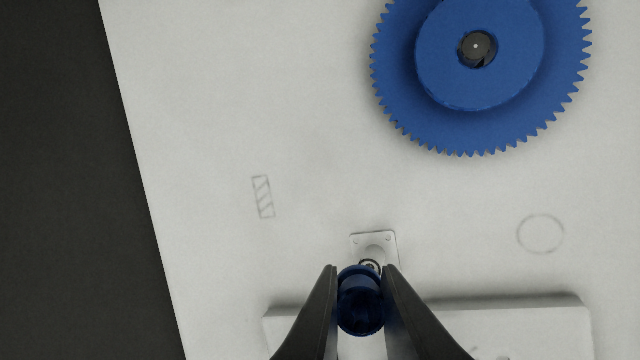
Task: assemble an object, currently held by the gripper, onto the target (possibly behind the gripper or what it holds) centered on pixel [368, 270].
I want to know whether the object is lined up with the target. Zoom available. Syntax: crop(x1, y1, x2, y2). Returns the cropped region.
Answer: crop(290, 220, 430, 360)
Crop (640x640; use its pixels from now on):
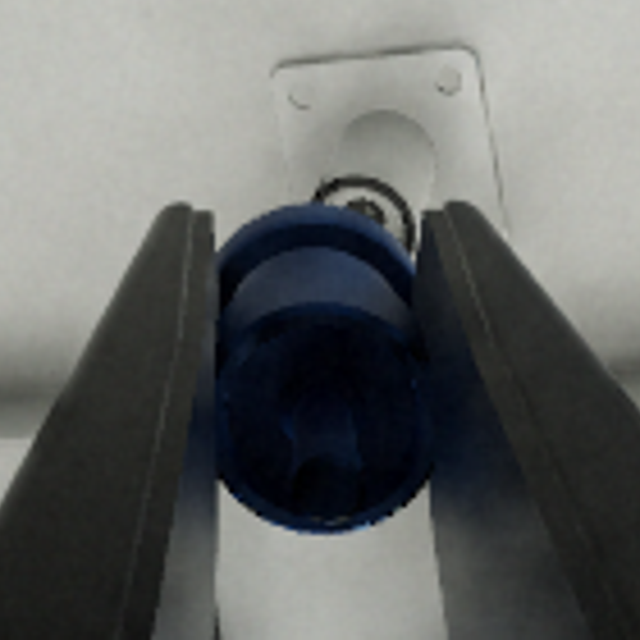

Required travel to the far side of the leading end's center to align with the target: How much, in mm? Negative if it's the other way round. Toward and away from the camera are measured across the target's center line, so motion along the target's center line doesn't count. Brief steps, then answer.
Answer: Leading end at [312, 309], target at [359, 231]
Gap along the axis ≈ 19.0 mm
Pushed straight on, it lands at [357, 195]
Its miss has a component of 32.7 px to the near side
Scale that way ≈ 12.41 px/mm
Offset = 32.7 / 12.41 = 2.6 mm
Final answer: 2.6

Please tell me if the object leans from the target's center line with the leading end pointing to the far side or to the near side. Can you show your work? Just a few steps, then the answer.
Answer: Leading end at [312, 309]
20 mm back along its center line: [328, 471]
If it were straight, that would be at [244, 483]
The difference has a component of 40.5 px to the near side
At about 17.31 px/mm, that's 40.5 / 17.31 = 2.3 mm
Its back end leans asin(2.3 / 20) = 7° that way, so its leading end points to the far side
Final answer: far side

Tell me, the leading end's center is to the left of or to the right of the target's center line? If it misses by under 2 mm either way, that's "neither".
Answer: neither

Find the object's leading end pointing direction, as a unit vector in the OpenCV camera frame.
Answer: [0.07, -0.11, 0.99]

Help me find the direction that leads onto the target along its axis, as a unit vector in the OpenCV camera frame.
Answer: [0.28, -0.16, 0.95]

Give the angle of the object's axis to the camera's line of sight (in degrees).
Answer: 23 deg

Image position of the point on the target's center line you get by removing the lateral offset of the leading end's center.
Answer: [315, 351]
